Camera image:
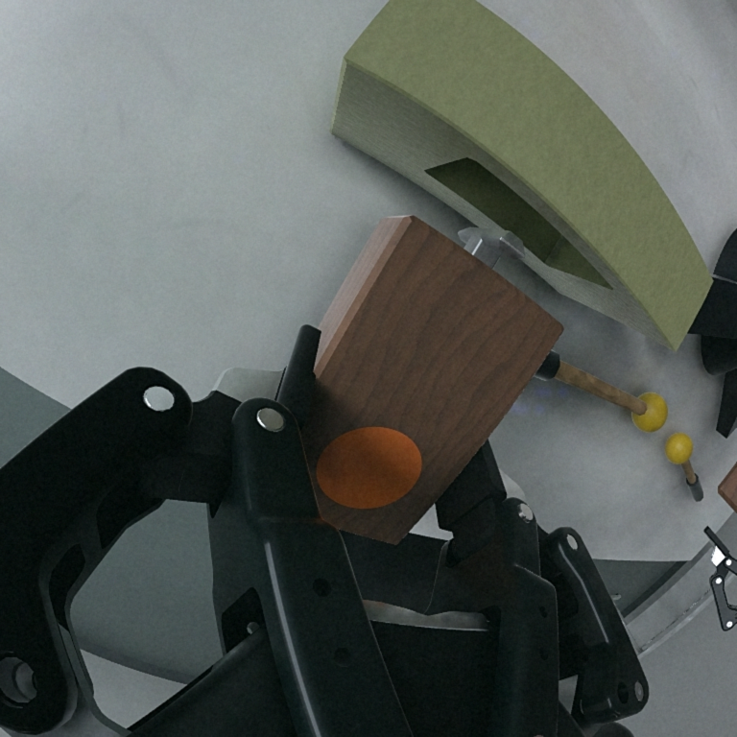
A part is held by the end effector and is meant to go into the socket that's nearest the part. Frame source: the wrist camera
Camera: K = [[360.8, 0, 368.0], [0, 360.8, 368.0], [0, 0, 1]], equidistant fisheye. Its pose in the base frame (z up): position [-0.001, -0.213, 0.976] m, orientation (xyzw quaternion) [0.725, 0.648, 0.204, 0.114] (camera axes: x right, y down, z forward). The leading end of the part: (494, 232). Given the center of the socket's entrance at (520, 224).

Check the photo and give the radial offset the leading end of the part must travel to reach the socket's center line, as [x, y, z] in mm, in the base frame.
[2.3, 3.2, 2.6]

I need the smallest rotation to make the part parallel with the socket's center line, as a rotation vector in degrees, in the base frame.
[1, 1, 0]

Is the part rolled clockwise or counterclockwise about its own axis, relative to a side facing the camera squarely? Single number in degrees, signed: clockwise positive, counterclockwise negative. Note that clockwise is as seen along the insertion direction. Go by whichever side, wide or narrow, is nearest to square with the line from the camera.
24

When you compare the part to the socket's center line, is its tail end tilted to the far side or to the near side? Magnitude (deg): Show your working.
Leading end at (494, 232)
50 mm back along its center line: (397, 385)
If it were straight, that would be at (396, 383)
The difference has a component of 1.2 px to the near side
At about 1.07 px/mm, that's 1.2 / 1.07 = 1.1 mm
Its tail end leans asin(1.1 / 50) = 1° that way, so its leading end points to the far side
=> Near side, 1°

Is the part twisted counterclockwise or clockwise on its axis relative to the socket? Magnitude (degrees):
Counterclockwise, 2°

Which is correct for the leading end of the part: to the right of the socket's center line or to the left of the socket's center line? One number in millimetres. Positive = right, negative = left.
-4.7

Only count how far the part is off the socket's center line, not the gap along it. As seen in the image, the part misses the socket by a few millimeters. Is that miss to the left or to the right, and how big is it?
To the left, 4.7 mm

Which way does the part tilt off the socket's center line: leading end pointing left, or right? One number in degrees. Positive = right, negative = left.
0
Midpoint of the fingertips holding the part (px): (379, 385)
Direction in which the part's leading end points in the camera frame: [0.50, -0.82, -0.28]
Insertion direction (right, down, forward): [0.50, -0.81, -0.31]
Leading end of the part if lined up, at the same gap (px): (509, 242)
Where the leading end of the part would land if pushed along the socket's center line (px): (505, 215)
